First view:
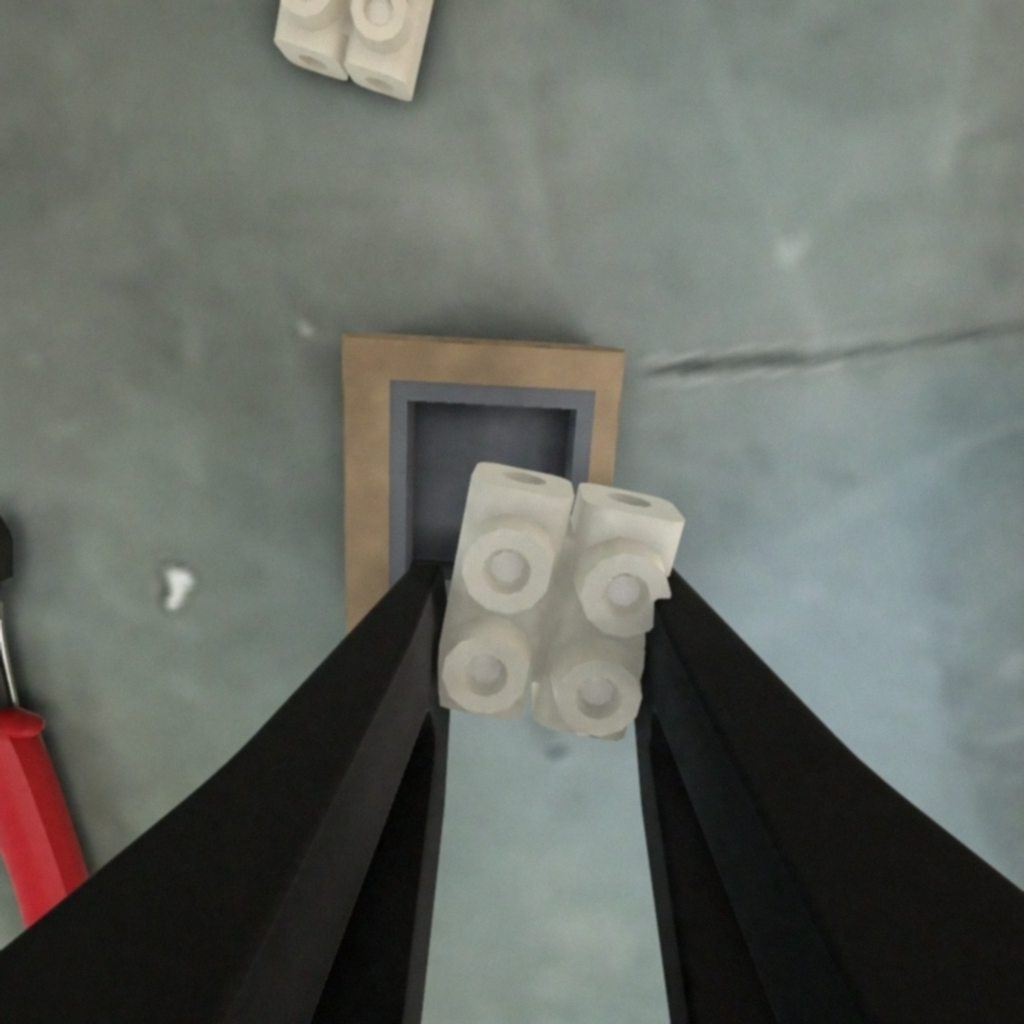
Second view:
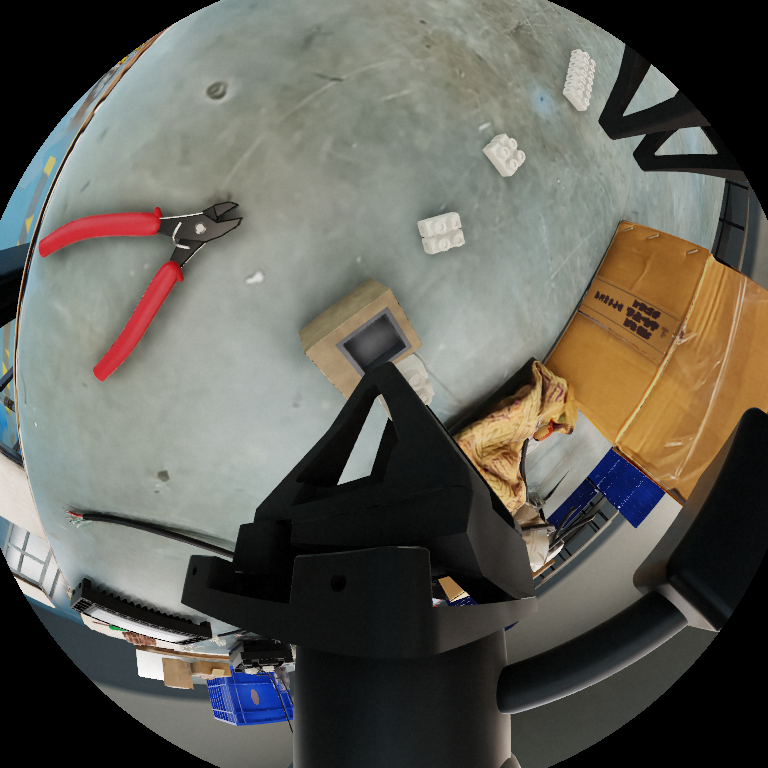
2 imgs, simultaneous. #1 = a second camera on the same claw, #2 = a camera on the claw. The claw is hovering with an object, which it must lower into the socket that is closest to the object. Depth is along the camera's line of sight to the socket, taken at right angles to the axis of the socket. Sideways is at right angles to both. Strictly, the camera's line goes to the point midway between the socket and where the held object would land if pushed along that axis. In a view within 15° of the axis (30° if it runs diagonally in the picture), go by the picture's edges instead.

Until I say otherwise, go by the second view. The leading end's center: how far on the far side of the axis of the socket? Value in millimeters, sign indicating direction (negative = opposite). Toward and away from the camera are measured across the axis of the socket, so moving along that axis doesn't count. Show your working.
The second view: leading end at (397, 382), socket at (375, 345)
The first view: leading end at (550, 580), socket at (488, 496)
Let g be the gap along the axis, d the offset away from the second view's camera, and s the offset to the right in the second view
s ≈ -3.2 mm
In the second view it looks 19.7 mm out along the axis: 0.52 g + 0.86 d + 0.02 s = 19.7
In the first view it looks 7.5 mm across the axis (right is positive): 1.0 d - 0.07 s = 7.5
Solving: g = 26.0 mm, d = 7.3 mm
Final answer: 7.3

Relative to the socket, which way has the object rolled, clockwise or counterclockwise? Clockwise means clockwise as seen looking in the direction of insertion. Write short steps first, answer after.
Across its leading end, its midline runs from (376, 395) to (419, 370)
Matched to the socket, that would run from (377, 397) to (417, 367)
So it's rolled about 8° clockwise
Final answer: Clockwise

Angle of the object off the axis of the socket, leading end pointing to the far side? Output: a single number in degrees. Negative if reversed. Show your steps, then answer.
Leading end at (397, 382)
10 mm back along its center line: (406, 392)
If it were straight, that would be at (406, 393)
The difference has a component of 1.0 px to the near side
At about 1.68 px/mm, that's 1.0 / 1.68 = 0.6 mm
Its rear end leans asin(0.6 / 10) = 3° that way, so its leading end points to the far side
Final answer: 3
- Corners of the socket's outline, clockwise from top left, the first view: (407, 400), (576, 409), (562, 585), (405, 578)
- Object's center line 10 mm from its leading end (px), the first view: (552, 616)
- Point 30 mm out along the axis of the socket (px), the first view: (484, 566)
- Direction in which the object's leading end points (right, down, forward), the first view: [0.04, -0.25, 0.97]
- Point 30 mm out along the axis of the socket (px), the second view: (398, 372)
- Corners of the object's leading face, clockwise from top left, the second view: (367, 379), (412, 352), (425, 385), (384, 410)
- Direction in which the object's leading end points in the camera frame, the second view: [-0.34, -0.46, 0.82]
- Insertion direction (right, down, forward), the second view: [-0.36, -0.50, 0.79]
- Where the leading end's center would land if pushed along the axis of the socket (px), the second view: (378, 358)
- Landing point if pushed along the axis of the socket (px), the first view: (537, 516)
